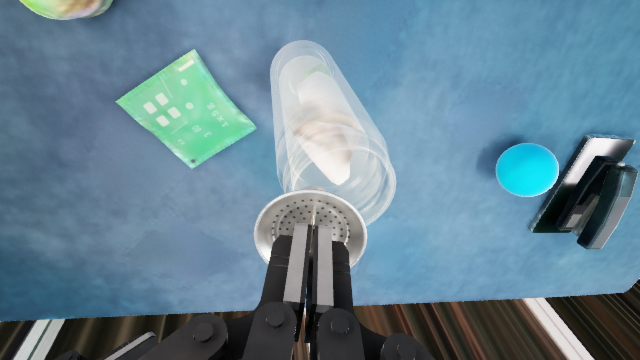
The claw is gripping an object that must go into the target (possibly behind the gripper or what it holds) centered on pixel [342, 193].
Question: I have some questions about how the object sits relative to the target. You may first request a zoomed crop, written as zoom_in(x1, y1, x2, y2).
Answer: zoom_in(180, 50, 480, 350)
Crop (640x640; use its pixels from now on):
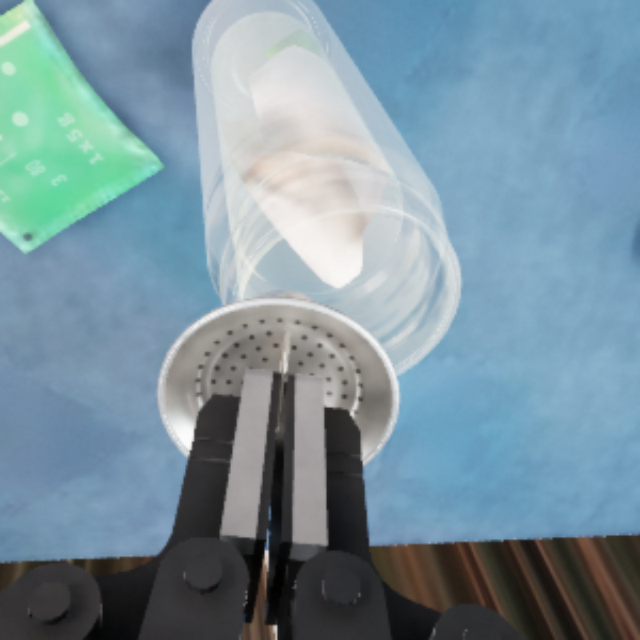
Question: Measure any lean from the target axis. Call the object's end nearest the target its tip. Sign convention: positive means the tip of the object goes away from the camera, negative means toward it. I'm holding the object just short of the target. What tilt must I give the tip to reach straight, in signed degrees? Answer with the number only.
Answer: -8.1
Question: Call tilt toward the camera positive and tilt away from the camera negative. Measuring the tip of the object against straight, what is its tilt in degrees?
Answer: -8.1°
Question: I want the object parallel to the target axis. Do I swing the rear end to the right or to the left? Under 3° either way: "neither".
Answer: Right
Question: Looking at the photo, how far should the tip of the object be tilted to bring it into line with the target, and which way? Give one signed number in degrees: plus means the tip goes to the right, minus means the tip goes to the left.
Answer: -7.4°
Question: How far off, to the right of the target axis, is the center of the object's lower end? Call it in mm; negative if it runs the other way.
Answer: -15
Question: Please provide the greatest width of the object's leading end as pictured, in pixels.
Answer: 94
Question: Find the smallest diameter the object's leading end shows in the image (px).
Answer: 79
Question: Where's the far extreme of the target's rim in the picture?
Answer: (363, 381)
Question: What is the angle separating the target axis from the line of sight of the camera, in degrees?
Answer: 38.2
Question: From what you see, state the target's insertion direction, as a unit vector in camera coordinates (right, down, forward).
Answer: [-0.14, -0.55, 0.82]
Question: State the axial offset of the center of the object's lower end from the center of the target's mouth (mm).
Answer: 5
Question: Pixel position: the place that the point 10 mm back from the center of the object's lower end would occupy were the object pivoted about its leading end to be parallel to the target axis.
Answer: (288, 357)
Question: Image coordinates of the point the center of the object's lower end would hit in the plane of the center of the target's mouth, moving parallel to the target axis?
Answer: (280, 315)
